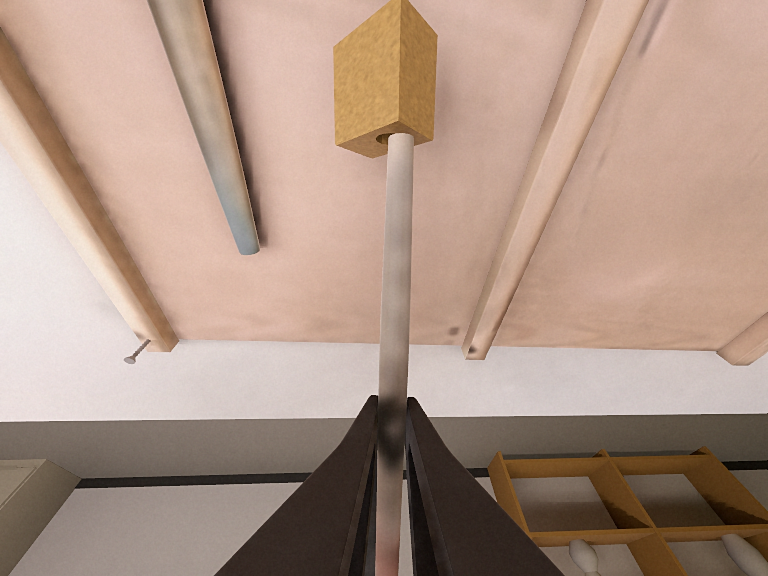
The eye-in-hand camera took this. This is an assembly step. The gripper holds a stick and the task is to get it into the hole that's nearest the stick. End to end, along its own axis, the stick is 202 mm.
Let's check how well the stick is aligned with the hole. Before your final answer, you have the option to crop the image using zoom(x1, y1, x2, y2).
zoom(300, 110, 480, 290)
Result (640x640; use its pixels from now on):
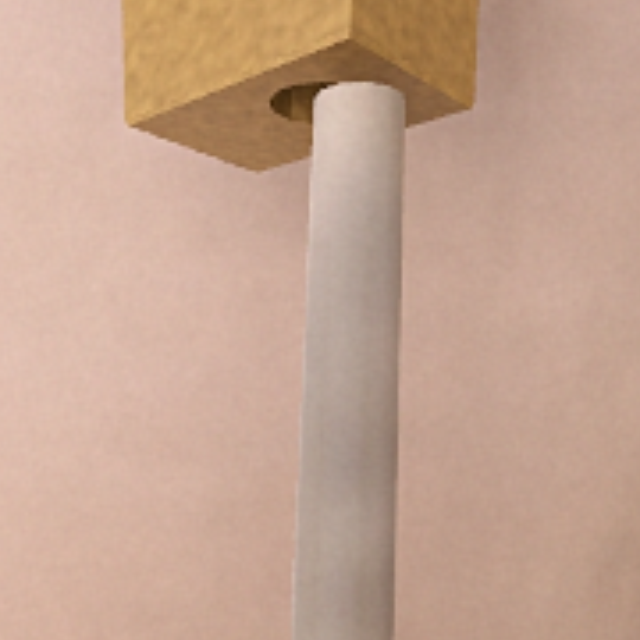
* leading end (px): (360, 100)
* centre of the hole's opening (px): (319, 104)
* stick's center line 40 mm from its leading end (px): (345, 555)
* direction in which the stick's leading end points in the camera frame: [0.02, -0.98, -0.18]
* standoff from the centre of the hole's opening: 3 mm
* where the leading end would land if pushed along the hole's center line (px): (360, 64)
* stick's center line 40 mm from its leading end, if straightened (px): (350, 556)
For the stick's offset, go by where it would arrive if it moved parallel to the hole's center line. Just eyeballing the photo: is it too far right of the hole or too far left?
It's too far right.
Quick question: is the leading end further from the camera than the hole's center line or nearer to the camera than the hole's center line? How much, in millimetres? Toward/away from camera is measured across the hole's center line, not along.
nearer, 9 mm
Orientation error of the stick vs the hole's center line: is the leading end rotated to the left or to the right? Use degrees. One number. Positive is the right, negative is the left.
1
